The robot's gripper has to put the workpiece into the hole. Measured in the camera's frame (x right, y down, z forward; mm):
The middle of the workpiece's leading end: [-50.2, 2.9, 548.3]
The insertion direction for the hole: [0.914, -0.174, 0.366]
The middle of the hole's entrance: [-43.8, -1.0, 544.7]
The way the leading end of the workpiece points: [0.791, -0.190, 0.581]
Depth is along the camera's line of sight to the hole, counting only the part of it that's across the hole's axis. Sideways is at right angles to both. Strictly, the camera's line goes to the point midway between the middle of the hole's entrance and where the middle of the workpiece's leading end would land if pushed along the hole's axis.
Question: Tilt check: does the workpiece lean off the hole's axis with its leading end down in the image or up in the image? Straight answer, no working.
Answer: Up
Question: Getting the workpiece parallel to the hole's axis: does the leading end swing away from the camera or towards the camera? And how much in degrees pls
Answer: Towards, 14°
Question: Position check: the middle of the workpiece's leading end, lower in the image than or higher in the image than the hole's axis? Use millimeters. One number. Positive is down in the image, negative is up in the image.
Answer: 2.7
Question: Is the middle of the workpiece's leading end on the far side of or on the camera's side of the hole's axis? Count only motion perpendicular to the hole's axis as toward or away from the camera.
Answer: Far side
